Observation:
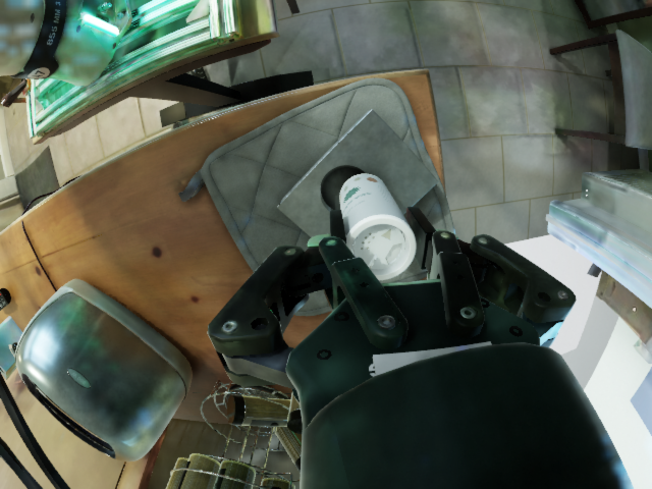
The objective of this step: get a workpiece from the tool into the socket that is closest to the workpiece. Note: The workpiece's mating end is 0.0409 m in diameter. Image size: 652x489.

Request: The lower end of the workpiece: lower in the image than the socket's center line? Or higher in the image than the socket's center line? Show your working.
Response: Leading end at (364,197), socket at (346,191)
Gap along the axis ≈ 3.1 mm
Pushed straight in, it lands at (363,196)
Its miss has a component of 3.9 px toward the bottom of the picture
Scale that way ≈ 1.15 px/mm
Offset = 3.9 / 1.15 = 3.4 mm
Answer: Lower

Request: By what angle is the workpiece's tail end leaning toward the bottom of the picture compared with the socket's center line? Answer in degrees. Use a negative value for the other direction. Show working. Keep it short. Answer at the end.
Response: Leading end at (364,197)
50 mm back along its center line: (371,221)
If it were straight, that would be at (370,215)
The difference has a component of 6.4 px toward the bottom of the picture
At about 1.41 px/mm, that's 6.4 / 1.41 = 4.5 mm
Its tail end leans asin(4.5 / 50) = 5° that way, so its leading end points toward the top of the picture
Answer: 5

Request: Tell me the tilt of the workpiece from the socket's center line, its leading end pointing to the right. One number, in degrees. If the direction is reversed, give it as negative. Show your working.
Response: Leading end at (364,197)
50 mm back along its center line: (371,221)
If it were straight, that would be at (370,215)
The difference has a component of 1.3 px to the right
At about 1.47 px/mm, that's 1.3 / 1.47 = 0.9 mm
Its tail end leans asin(0.9 / 50) = 1° that way, so its leading end points to the left
Answer: -1

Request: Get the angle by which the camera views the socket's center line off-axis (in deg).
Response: 13 deg

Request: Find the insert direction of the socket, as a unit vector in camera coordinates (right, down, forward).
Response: [0.04, -0.40, 0.91]

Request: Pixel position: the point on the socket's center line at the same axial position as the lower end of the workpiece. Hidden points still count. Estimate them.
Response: (346,192)
